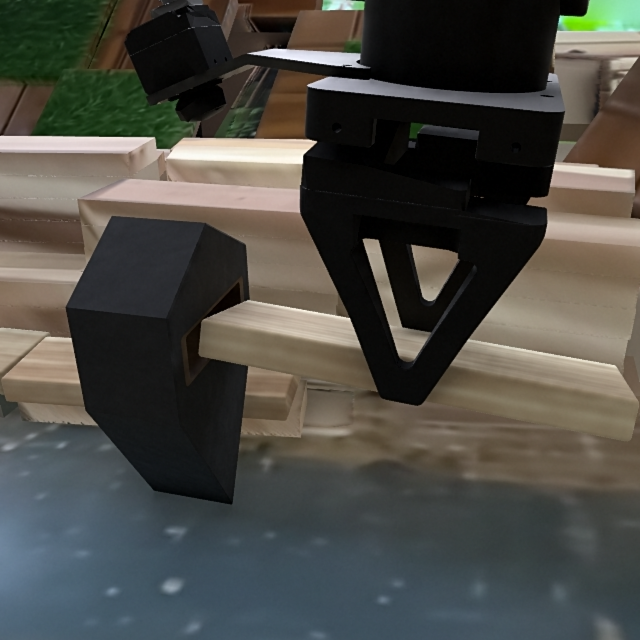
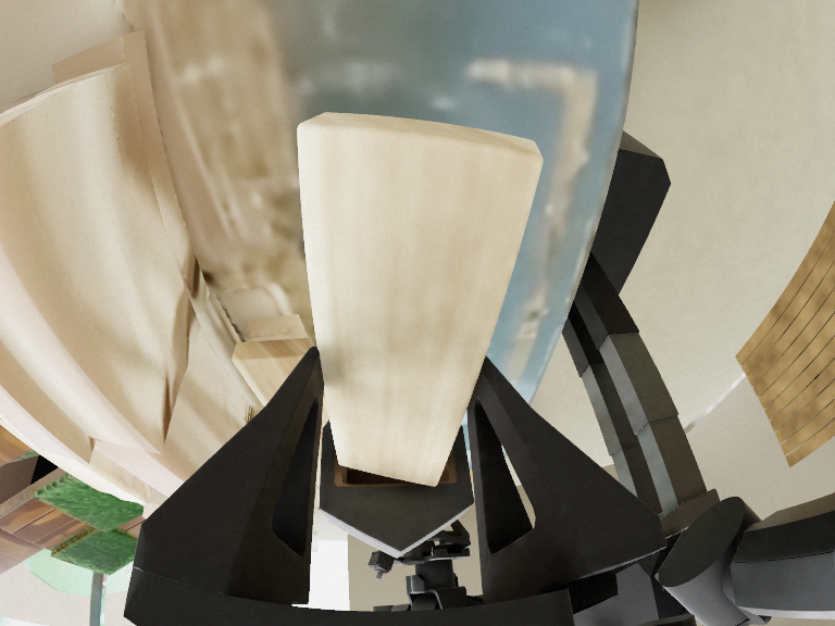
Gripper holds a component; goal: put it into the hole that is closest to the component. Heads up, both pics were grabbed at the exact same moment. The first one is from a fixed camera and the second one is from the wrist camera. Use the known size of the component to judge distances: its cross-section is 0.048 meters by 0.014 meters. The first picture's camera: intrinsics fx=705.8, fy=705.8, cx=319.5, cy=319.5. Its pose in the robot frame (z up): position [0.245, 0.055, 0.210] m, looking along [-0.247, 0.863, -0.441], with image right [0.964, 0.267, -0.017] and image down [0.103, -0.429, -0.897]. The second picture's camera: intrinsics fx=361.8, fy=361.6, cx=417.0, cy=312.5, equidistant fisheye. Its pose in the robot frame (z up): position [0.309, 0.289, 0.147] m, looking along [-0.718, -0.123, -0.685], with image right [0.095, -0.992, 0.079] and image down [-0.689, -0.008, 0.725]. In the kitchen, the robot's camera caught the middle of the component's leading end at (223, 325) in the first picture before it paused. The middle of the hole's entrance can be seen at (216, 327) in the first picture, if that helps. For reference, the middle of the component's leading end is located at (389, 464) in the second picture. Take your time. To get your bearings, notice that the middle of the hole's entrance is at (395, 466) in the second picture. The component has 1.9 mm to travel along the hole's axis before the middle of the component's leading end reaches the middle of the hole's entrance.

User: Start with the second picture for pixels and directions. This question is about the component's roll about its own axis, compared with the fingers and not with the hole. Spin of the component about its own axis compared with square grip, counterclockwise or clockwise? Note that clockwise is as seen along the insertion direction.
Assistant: clockwise
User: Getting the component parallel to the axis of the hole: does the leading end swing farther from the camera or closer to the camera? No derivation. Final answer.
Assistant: farther
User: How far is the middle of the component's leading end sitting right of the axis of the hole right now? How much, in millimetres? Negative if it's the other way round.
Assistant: -3
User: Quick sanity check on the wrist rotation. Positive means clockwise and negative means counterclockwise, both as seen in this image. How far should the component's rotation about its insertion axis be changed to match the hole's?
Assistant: -16°
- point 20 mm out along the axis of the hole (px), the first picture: (265, 332)
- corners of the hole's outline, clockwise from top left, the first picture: (239, 281), (242, 319), (190, 380), (185, 337)
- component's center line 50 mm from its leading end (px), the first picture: (348, 348)
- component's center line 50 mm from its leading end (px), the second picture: (394, 410)
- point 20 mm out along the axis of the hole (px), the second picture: (397, 452)
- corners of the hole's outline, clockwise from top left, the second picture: (342, 450), (445, 448), (449, 480), (342, 484)
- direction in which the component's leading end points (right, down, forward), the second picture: [-0.09, 0.74, 0.66]
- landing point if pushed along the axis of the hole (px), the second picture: (389, 466)
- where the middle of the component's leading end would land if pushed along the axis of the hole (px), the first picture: (219, 325)
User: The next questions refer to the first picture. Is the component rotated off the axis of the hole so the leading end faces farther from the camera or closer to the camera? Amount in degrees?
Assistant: closer, 2°
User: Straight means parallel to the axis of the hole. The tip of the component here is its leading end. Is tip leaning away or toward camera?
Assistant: toward
